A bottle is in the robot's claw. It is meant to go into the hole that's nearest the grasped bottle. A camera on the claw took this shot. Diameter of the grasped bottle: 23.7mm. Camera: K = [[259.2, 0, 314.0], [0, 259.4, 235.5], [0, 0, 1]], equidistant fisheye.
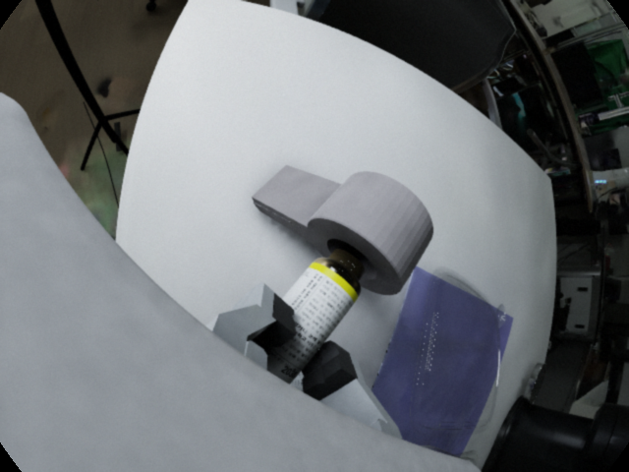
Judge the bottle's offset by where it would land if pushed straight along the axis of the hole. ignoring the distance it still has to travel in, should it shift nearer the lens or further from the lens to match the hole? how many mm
further from the lens, 5.1 mm
